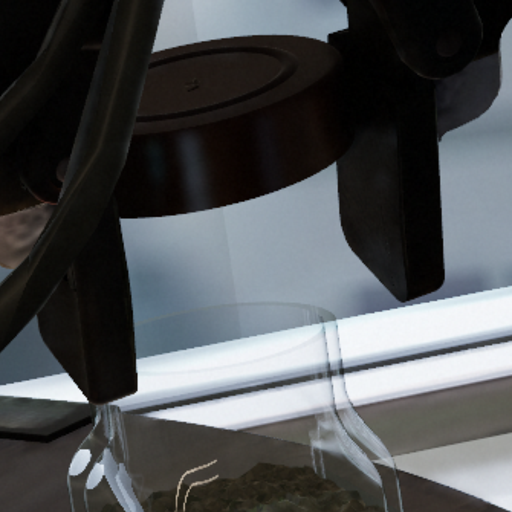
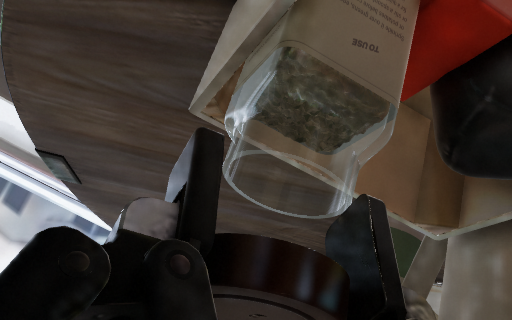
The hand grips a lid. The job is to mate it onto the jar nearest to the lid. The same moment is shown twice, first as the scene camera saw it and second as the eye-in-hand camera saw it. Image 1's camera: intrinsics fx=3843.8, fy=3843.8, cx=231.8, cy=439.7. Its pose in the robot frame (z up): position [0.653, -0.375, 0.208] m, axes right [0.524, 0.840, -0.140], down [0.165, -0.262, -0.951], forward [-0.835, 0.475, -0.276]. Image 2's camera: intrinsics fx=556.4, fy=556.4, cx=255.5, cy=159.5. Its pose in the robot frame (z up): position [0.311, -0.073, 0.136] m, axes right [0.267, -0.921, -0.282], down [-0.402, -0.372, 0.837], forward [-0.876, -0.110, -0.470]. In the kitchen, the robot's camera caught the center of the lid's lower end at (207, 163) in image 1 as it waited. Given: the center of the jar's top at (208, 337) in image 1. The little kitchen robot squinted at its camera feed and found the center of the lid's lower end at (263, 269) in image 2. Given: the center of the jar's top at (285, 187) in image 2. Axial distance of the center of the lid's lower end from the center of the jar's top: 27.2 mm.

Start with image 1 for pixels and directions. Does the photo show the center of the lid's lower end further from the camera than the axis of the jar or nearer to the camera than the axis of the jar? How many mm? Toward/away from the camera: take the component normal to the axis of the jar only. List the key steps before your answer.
Image 1: leading end at (207, 163), jar at (208, 337)
Image 2: leading end at (263, 269), jar at (285, 187)
Let g be the gap along the axis, d the offset away from image 1's camera, and s the offset to the right in image 1
s ≈ 3.5 mm
In image 1 it looks 25.2 mm out along the axis: 0.97 g + 0.25 d = 25.2
In image 2 it looks 0.4 mm across the axis (right is positive): -0.66 d - 0.75 s = 0.4
Solving: g = 27.2 mm, d = -4.6 mm
Final answer: 4.6 mm nearer
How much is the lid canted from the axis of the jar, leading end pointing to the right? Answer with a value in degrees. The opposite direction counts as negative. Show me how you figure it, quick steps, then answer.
Leading end at (207, 163)
10 mm back along its center line: (193, 98)
If it were straight, that would be at (197, 96)
The difference has a component of 4.2 px to the left
At about 6.89 px/mm, that's 4.2 / 6.89 = 0.6 mm
Its back end leans asin(0.6 / 10) = 3° that way, so its leading end points to the right
Final answer: 3
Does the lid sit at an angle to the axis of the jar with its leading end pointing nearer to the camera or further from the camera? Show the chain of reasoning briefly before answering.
Leading end at (207, 163)
10 mm back along its center line: (193, 98)
If it were straight, that would be at (197, 96)
The difference has a component of 1.2 px nearer to the camera
At about 1.31 px/mm, that's 1.2 / 1.31 = 0.9 mm
Its back end leans asin(0.9 / 10) = 5° that way, so its leading end points further from the camera
Final answer: further
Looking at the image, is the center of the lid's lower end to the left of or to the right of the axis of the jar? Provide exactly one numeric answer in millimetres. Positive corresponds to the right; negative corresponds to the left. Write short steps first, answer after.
Leading end at (207, 163), jar at (208, 337)
Gap along the axis ≈ 27.2 mm
Pushed straight on, it lands at (233, 342)
Its miss has a component of 23.5 px to the right
Scale that way ≈ 6.74 px/mm
Offset = 23.5 / 6.74 = 3.5 mm
Final answer: 3.5
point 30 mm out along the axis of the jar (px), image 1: (179, 142)
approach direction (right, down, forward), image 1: [0.14, 0.95, 0.28]
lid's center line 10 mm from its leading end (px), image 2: (256, 307)
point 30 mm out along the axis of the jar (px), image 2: (256, 285)
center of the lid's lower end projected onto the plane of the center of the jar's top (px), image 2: (290, 178)
